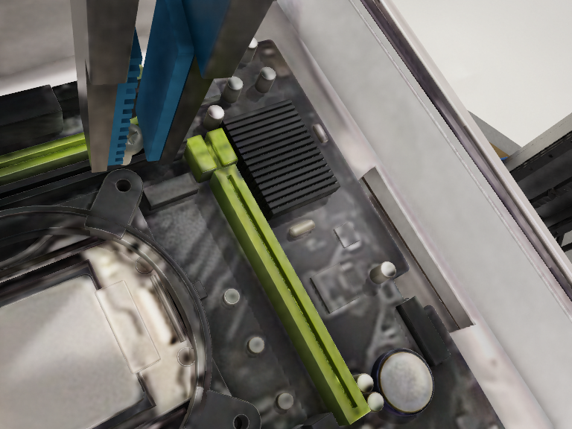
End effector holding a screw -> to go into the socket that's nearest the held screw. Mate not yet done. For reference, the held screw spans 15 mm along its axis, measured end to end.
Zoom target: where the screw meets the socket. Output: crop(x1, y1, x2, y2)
crop(70, 120, 170, 220)
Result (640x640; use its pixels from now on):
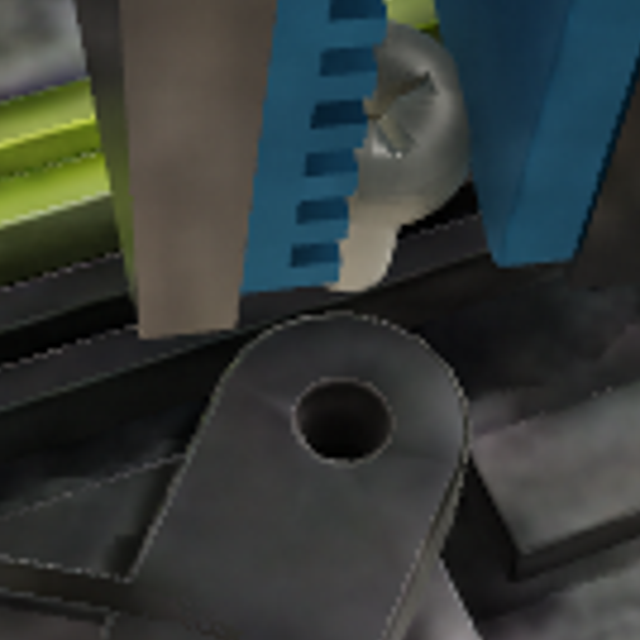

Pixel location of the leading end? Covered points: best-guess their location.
[344, 253]

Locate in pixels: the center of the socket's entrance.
[343, 420]

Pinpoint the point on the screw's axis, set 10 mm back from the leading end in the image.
[362, 156]

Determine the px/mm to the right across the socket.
21.7

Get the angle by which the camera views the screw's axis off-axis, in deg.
23.8°

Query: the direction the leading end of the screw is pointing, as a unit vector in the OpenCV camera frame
[-0.34, 0.31, 0.89]

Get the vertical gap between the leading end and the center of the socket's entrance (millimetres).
18.8 mm

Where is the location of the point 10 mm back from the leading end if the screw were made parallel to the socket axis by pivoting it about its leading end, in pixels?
[355, 140]

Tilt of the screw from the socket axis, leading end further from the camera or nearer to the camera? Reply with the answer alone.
Further

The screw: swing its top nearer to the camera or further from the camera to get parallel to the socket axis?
Further

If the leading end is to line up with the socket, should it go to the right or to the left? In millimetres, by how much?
Right, 0.8 mm

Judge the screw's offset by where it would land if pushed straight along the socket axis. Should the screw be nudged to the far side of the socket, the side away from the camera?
Yes

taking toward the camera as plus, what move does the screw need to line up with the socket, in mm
-0.8 mm

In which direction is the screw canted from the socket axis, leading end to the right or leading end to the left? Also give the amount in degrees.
Left, 1.9°

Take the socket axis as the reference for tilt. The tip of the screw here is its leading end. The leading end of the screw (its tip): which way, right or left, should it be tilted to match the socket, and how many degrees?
Right, 1.9°
